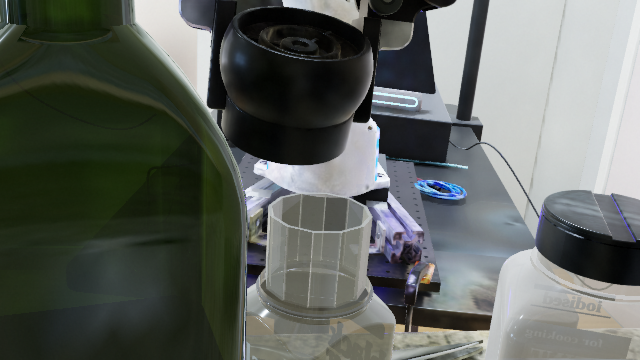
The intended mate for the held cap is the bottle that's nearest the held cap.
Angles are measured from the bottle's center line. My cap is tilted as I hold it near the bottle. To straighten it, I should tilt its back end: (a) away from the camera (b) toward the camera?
a
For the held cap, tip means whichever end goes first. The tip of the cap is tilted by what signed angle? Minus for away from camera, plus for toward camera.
-13°
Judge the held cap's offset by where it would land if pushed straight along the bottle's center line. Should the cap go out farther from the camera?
Yes
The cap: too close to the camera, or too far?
Too close
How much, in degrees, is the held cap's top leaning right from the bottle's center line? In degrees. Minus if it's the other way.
6
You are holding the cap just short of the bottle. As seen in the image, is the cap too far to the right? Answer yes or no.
No
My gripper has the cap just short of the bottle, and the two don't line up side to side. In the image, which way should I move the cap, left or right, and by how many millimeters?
Right, 15.3 mm
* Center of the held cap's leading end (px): (285, 131)
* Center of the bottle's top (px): (320, 211)
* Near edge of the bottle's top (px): (320, 233)
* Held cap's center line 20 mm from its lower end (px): (293, 82)
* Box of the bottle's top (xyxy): [268, 192, 371, 232]
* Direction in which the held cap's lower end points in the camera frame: [-0.18, 0.82, 0.54]
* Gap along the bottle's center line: 33.2 mm
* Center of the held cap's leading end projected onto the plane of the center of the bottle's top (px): (280, 213)
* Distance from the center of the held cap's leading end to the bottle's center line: 16.1 mm
